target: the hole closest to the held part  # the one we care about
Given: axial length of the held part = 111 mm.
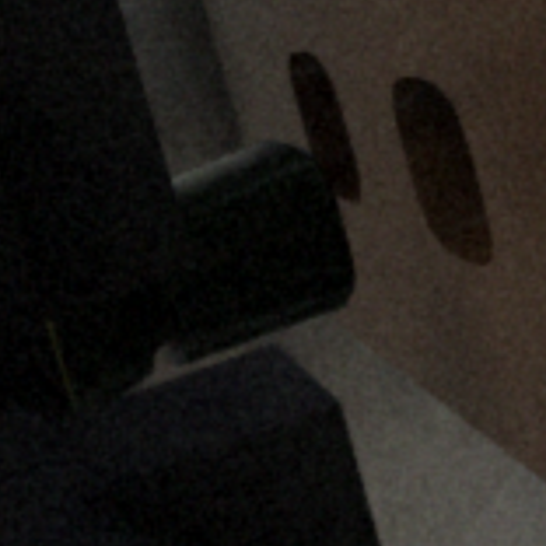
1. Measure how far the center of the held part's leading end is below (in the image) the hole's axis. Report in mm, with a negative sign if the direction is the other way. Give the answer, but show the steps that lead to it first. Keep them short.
Leading end at (314, 219), hole at (440, 170)
Gap along the axis ≈ 17.8 mm
Pushed straight in, it lands at (437, 175)
Its miss has a component of 3.5 px down in the image
Scale that way ≈ 7.6 px/mm
Offset = 3.5 / 7.6 = 0.5 mm
So: 0.5

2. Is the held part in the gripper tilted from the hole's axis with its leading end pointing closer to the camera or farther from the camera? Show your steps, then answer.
If it were straight, the held part would be seen about 75° from end-on
It's seen about 68° from end-on
Its rear end leans 75 - 68 = 7° closer to the camera, so its leading end points farther from the camera
So: farther

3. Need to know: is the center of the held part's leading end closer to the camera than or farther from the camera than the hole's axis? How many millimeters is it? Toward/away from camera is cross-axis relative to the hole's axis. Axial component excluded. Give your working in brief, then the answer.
Leading end at (314, 219), hole at (440, 170)
Gap along the axis ≈ 17.8 mm
Pushed straight in, it lands at (437, 175)
Its miss has a component of 4.7 px farther from the camera
Scale that way ≈ 2.74 px/mm
Offset = 4.7 / 2.74 = 1.7 mm
So: 1.7 mm farther

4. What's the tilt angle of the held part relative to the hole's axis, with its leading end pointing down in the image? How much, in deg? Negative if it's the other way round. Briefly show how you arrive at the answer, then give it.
Leading end at (314, 219)
30 mm back along its center line: (106, 299)
If it were straight, that would be at (100, 296)
The difference has a component of 4.5 px down in the image
At about 7.95 px/mm, that's 4.5 / 7.95 = 0.6 mm
Its rear end leans asin(0.6 / 30) = 1° that way, so its leading end points up in the image
So: -1

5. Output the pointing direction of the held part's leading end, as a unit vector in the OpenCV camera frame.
[0.91, -0.31, 0.26]
